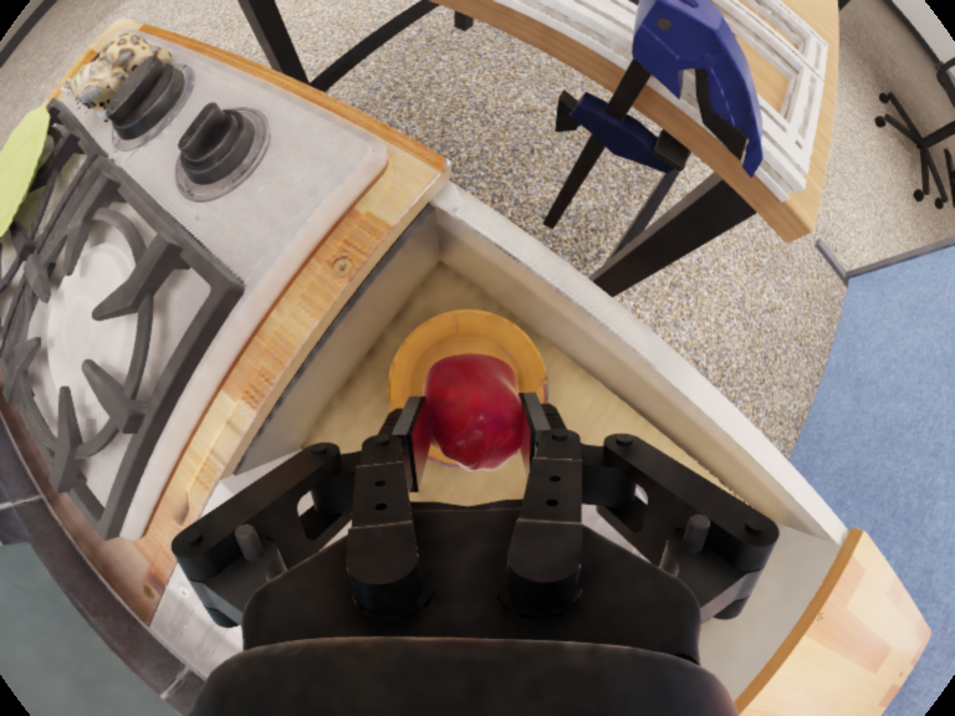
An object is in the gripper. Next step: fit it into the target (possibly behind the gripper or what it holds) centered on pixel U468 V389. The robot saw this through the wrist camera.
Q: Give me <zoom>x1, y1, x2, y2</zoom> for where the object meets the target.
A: <zoom>370, 230, 660, 520</zoom>
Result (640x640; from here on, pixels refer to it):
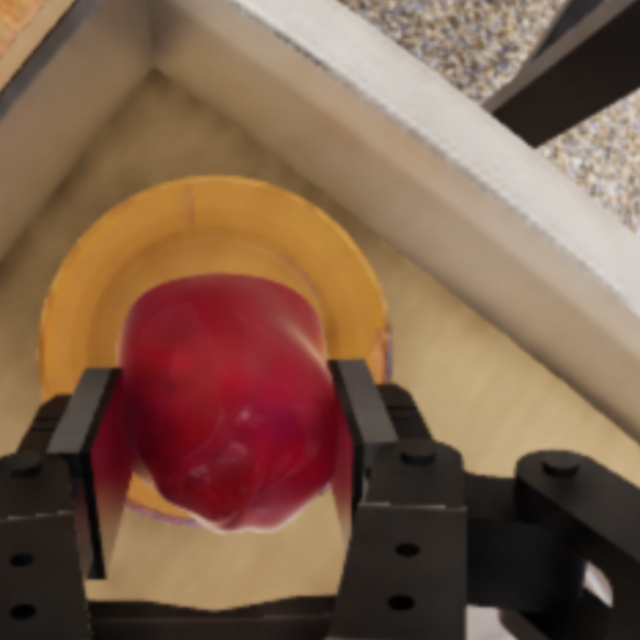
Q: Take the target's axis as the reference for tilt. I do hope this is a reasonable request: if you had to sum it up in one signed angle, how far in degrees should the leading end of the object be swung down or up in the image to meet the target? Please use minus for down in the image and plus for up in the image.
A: -32°
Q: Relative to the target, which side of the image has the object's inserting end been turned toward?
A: Left
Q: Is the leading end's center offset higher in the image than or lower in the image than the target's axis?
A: lower
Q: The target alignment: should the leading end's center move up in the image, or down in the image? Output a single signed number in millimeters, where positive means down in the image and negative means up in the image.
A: -1.2
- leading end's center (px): [218, 359]
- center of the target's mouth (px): [215, 353]
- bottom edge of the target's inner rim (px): [216, 523]
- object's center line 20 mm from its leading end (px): [233, 418]
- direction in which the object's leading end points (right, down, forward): [-0.15, -0.46, 0.88]
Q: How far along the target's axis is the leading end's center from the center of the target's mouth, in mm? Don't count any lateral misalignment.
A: Hard to tell from nearly end-on: about 22 to 43 mm. A look from the side would help.
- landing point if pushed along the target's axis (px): [213, 358]
